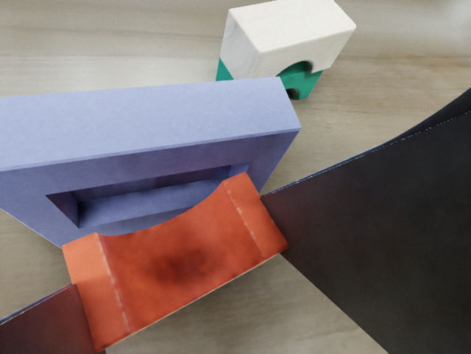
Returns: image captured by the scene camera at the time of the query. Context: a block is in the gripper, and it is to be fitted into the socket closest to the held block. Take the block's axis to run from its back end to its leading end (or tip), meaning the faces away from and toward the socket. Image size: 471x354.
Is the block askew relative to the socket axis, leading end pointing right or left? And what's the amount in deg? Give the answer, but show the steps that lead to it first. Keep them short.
Leading end at (165, 217)
20 mm back along its center line: (188, 269)
If it were straight, that would be at (175, 274)
The difference has a component of 13.2 px right
At about 3.12 px/mm, that's 13.2 / 3.12 = 4.2 mm
Its back end leans asin(4.2 / 20) = 12° that way, so its leading end points left
Answer: left, 12°
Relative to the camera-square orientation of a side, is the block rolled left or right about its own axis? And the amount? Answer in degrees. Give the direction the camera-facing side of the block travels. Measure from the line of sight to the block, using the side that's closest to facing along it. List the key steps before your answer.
Across its leading end, its midline runs from (75, 254) to (237, 187)
Square to the camera, that would run from (78, 256) to (238, 184)
So it's rolled about 6° right
Answer: right, 6°
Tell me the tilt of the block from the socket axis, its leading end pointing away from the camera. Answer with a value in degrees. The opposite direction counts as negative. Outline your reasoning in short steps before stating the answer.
If it were straight, the block would be seen about 71° from end-on
It's seen about 73° from end-on
Its back end leans 73 - 71 = 2° farther from the camera, so its leading end points closer to the camera
Answer: -2
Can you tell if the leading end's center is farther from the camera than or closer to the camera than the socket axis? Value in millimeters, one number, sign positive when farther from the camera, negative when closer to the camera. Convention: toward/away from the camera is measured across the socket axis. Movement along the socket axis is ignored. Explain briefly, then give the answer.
Leading end at (165, 217), socket at (160, 196)
Gap along the axis ≈ 8.9 mm
Pushed straight in, it lands at (160, 194)
Its miss has a component of 2.4 px closer to the camera
Scale that way ≈ 1.05 px/mm
Offset = 2.4 / 1.05 = 2.3 mm
Answer: -2.3
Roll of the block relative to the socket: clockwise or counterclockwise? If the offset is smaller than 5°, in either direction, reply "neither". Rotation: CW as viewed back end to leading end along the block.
neither
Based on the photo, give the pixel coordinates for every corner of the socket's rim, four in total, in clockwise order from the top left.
(44, 195), (251, 161), (234, 198), (78, 228)
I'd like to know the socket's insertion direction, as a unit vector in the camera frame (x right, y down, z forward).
[-0.27, -0.88, 0.39]
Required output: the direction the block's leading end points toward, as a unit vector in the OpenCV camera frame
[-0.46, -0.83, 0.31]
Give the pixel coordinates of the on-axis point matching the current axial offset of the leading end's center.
(164, 219)
